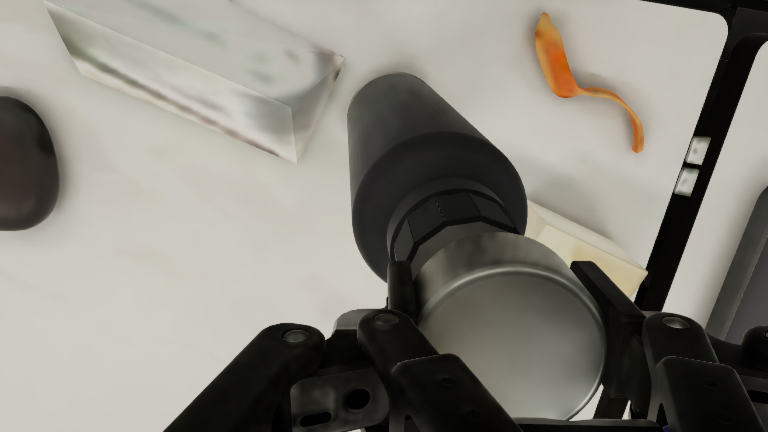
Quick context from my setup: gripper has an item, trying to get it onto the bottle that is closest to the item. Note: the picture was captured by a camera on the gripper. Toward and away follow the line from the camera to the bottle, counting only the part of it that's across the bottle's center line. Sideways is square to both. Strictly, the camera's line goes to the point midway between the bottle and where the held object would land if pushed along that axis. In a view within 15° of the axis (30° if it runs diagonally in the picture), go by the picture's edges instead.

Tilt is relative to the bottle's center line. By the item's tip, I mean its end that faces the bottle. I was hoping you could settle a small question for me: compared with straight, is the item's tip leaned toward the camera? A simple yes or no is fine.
No
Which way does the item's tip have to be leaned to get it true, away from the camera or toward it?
Toward
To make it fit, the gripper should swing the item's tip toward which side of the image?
Left
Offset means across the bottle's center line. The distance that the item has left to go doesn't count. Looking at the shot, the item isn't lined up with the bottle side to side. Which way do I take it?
Left
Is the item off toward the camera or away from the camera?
away from the camera
